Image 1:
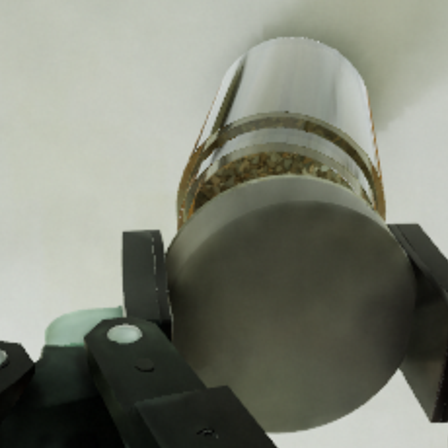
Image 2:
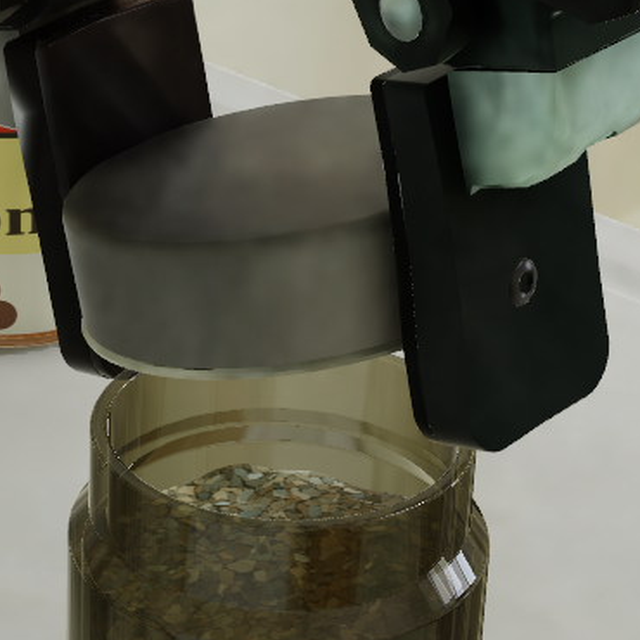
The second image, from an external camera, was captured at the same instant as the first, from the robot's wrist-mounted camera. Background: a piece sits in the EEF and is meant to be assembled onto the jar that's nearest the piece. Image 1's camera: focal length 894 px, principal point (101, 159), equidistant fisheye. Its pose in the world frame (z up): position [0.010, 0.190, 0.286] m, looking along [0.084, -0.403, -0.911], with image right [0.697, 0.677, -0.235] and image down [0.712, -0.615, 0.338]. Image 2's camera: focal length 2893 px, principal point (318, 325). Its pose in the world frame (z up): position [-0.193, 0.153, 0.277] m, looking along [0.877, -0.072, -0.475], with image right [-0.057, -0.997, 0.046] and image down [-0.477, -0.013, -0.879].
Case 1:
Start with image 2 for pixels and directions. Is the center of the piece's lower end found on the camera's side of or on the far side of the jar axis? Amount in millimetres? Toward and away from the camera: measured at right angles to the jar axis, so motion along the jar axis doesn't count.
Far side, 4.2 mm

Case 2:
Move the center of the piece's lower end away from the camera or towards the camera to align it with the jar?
Towards

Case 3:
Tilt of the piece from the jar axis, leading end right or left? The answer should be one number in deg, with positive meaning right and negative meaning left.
12

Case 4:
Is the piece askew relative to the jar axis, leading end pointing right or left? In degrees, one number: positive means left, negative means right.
-12

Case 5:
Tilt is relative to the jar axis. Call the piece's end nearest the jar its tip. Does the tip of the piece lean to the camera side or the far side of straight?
It leans to the camera side, by 7°.

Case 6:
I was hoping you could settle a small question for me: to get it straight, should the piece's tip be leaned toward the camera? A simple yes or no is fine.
No
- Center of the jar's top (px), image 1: (277, 240)
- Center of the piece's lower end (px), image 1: (279, 291)
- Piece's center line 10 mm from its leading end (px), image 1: (290, 317)
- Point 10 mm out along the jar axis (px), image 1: (273, 263)
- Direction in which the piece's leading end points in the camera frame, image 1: [0.00, -0.31, 0.95]
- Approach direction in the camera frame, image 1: [0.24, -0.34, 0.91]
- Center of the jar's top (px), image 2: (283, 423)
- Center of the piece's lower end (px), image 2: (305, 291)
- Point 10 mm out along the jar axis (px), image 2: (287, 337)
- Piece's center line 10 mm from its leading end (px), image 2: (289, 197)
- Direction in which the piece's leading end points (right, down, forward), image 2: [0.16, 0.92, 0.35]
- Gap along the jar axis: 13.0 mm
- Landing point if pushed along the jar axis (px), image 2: (300, 403)
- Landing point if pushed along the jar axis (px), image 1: (283, 260)
